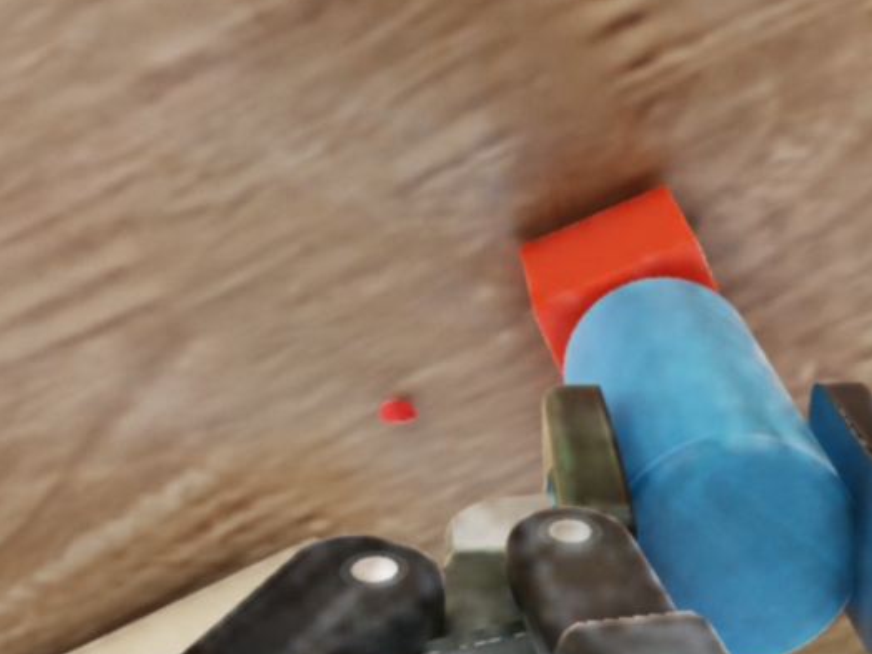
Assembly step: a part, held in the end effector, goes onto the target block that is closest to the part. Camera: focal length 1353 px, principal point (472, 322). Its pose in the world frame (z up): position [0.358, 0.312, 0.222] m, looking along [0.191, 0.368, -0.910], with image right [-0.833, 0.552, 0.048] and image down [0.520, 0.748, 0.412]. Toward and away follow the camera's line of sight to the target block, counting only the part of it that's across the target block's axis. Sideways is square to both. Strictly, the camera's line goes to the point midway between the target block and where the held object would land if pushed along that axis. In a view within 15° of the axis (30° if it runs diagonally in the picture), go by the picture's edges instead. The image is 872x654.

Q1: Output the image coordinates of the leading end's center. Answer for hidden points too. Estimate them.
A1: (658, 366)
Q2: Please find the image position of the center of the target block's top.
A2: (679, 426)
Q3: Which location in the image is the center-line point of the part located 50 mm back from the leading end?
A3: (717, 519)
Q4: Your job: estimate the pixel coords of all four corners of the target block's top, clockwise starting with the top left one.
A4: (531, 313), (699, 242), (813, 530), (660, 589)
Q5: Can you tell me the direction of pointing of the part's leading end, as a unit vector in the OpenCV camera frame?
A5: [-0.01, -0.33, 0.94]
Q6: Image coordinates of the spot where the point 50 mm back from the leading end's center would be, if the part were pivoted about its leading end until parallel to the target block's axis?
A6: (729, 549)
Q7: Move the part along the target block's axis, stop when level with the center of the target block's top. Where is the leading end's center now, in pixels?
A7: (651, 349)
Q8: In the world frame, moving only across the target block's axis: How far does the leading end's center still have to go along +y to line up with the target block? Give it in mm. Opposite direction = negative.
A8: 14.7
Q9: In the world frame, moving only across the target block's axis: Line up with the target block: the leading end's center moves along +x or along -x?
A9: +x
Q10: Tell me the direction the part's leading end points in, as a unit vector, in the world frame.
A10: [0.02, 0.09, -1.00]
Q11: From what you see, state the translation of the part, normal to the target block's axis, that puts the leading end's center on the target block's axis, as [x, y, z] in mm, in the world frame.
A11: [3.4, 14.7, 0.0]
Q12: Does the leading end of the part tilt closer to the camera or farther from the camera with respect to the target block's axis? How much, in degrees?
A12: Farther, 5 degrees
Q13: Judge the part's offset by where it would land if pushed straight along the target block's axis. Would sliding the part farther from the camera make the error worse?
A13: No
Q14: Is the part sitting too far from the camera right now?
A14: No
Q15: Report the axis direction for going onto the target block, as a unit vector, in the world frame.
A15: [0.00, 0.00, -1.00]
